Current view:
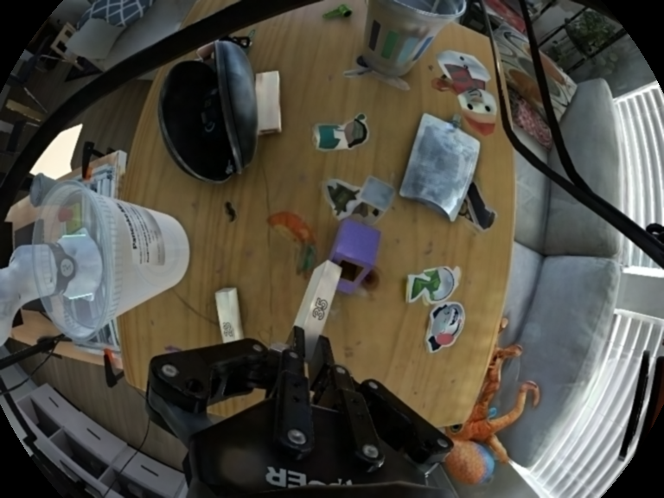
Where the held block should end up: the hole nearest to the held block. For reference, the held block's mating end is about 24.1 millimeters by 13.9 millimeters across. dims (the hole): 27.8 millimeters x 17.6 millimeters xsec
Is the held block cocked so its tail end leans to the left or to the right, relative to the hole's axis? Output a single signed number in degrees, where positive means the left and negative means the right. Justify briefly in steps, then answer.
Leading end at [327, 268]
50 mm back along its center line: [307, 327]
If it were straight, that would be at [308, 327]
The difference has a component of 1.2 px to the left
At about 1.42 px/mm, that's 1.2 / 1.42 = 0.8 mm
Its tail end leans asin(0.8 / 50) = 1° that way, so its leading end points to the right
So: 1
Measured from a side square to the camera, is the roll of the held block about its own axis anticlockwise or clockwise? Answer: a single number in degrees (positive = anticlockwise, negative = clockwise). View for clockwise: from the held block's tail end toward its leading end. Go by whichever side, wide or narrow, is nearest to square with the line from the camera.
-20
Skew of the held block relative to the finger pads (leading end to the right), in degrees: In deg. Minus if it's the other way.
0
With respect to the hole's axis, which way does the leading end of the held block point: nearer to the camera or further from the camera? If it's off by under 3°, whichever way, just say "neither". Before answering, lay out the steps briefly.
If it were straight, the held block would be seen about 62° from end-on
It's seen about 62° from end-on
Its tail end leans 62 - 62 = 0°
So: neither
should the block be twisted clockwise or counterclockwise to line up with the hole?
counterclockwise
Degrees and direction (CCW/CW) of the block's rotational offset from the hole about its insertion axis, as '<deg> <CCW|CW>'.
16 CW
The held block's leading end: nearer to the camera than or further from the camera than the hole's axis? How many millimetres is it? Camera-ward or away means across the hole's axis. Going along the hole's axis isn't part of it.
nearer, 0.7 mm
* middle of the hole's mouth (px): [348, 271]
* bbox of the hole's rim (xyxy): [333, 259, 364, 281]
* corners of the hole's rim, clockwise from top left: [342, 259], [364, 267], [353, 281], [333, 274]
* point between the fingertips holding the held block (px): [305, 343]
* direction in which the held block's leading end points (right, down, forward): [0.28, -0.80, 0.53]
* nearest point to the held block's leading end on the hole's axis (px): [347, 274]
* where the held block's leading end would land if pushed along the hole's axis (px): [328, 265]
